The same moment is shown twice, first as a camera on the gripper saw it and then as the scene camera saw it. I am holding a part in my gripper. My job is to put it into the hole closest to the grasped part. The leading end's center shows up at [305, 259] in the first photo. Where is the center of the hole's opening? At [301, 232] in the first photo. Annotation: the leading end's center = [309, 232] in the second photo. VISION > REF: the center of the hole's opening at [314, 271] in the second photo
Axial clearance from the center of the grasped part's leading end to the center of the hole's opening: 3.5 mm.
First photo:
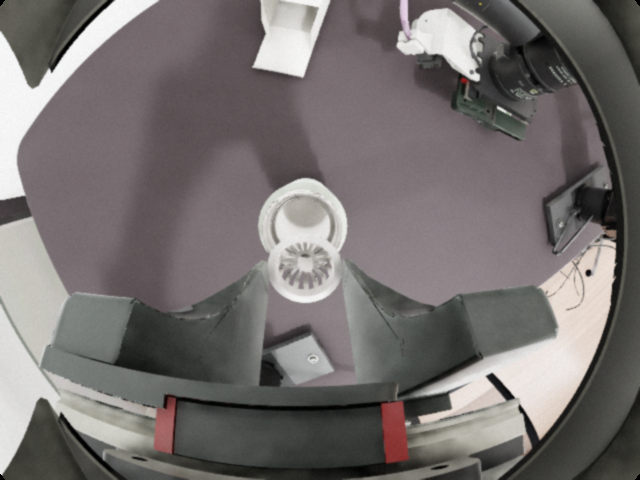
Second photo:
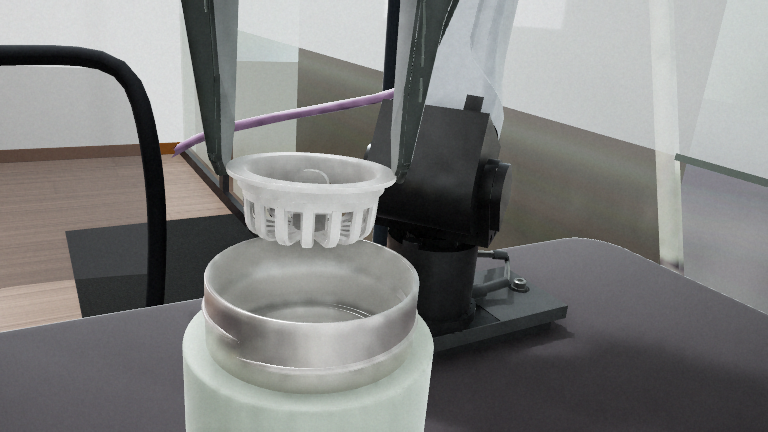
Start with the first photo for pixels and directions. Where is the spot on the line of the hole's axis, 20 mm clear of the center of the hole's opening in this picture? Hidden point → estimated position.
[300, 240]
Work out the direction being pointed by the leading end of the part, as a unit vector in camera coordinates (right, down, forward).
[-0.03, -0.31, 0.95]
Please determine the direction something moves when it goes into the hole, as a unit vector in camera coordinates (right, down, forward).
[-0.03, -0.24, 0.97]
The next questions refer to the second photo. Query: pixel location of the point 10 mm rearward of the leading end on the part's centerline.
[311, 195]
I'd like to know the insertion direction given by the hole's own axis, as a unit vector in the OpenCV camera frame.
[-0.08, 0.94, 0.34]
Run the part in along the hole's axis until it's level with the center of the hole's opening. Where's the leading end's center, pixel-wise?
[309, 244]
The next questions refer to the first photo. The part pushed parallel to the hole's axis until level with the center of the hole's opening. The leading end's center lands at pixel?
[305, 257]
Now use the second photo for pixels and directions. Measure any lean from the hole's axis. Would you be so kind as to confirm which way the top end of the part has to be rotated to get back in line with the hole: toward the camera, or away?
Toward
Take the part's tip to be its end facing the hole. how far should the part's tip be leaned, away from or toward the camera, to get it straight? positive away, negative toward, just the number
+4°
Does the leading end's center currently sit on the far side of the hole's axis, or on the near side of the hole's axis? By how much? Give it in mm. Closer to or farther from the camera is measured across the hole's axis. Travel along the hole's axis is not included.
Far side, 15.9 mm
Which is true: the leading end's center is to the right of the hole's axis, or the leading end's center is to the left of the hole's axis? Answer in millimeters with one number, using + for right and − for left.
-1.5
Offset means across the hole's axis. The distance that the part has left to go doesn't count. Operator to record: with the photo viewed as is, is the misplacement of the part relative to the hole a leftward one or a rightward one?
Leftward
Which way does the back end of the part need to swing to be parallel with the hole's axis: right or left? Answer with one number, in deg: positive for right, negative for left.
-1
